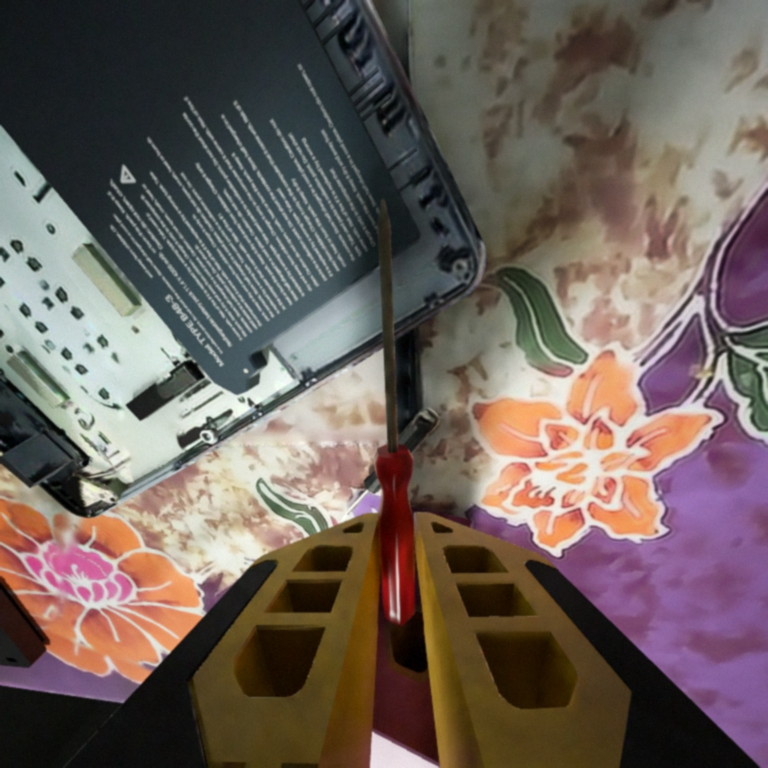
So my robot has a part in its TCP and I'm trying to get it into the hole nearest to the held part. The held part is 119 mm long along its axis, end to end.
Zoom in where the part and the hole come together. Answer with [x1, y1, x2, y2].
[290, 510, 490, 710]
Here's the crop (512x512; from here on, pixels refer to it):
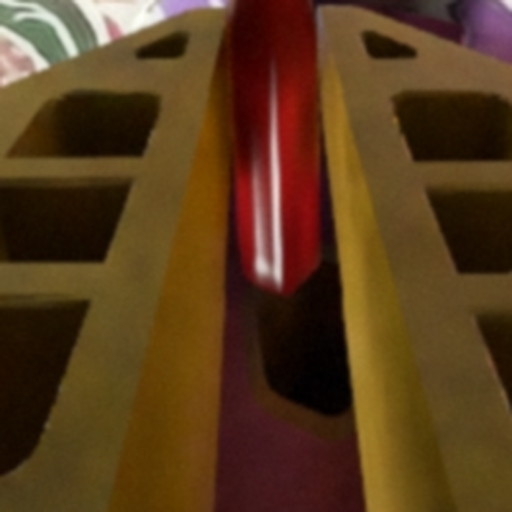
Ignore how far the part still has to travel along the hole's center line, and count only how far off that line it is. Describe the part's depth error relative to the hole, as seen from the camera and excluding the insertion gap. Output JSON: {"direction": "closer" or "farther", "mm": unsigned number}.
{"direction": "farther", "mm": 3.1}
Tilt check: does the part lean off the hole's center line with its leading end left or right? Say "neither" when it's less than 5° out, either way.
neither
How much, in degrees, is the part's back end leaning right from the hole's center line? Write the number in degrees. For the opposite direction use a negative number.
1
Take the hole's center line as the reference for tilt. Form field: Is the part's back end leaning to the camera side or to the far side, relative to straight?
The back end leans 6° to the far side.
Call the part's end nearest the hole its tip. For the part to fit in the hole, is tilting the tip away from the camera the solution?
Yes
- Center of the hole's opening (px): (318, 328)
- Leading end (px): (279, 265)
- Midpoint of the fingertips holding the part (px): (271, 40)
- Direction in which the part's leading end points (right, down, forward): [0.04, 0.97, 0.24]
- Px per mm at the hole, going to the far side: 9.7
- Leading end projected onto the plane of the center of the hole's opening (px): (282, 300)
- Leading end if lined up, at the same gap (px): (316, 292)
